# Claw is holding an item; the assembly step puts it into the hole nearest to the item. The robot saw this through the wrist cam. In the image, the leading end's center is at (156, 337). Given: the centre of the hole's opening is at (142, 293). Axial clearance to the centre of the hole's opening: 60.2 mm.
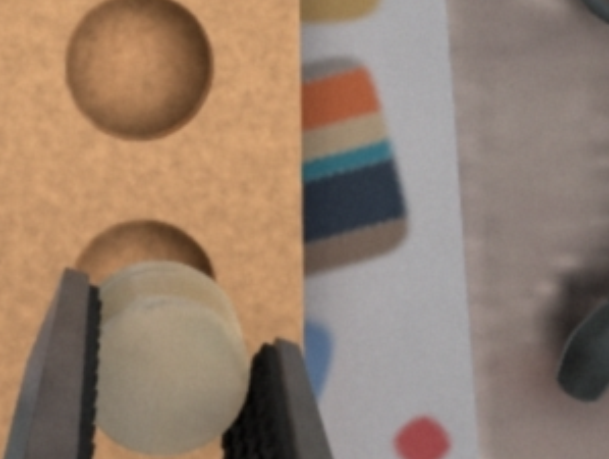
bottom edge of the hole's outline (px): (142, 367)
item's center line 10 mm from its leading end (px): (161, 362)
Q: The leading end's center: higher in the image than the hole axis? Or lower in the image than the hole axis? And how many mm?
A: higher, 7.7 mm
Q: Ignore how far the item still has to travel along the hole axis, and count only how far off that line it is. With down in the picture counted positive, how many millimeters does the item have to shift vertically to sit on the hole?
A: 7.7 mm
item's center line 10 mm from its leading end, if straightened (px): (159, 355)
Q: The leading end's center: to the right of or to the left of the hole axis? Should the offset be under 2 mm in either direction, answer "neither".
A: neither
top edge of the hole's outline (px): (143, 219)
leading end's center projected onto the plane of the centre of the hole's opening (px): (142, 260)
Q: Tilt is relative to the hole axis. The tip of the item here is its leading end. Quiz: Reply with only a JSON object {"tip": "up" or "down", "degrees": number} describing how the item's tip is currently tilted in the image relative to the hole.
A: {"tip": "up", "degrees": 7}
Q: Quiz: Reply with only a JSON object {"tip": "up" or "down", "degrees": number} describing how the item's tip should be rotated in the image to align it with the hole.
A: {"tip": "down", "degrees": 7}
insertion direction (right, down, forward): [0.01, -0.04, 1.00]
